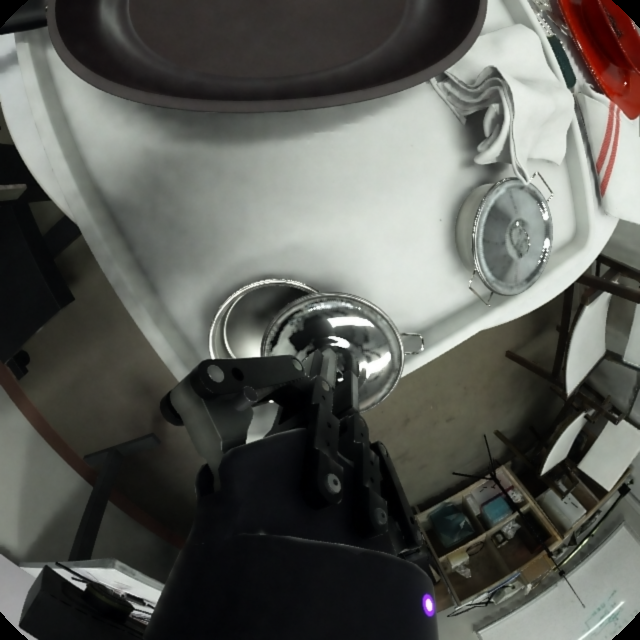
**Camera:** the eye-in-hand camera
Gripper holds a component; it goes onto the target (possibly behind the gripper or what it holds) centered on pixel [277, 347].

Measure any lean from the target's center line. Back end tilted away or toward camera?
toward
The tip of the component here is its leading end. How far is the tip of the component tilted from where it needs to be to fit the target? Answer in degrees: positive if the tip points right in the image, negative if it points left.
+15°
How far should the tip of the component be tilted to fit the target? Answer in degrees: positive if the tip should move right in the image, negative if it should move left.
-15°
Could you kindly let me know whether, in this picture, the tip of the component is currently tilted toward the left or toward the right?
The tip is tilted toward the right.
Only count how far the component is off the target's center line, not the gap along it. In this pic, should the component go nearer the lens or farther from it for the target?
Nearer
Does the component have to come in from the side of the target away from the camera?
Yes
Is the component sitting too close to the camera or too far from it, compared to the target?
Too far
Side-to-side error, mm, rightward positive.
33 mm
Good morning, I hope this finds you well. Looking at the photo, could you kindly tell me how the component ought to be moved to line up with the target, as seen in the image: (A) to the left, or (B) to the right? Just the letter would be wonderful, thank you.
A
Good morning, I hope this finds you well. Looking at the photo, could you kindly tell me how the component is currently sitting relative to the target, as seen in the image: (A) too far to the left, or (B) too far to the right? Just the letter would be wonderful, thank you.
B
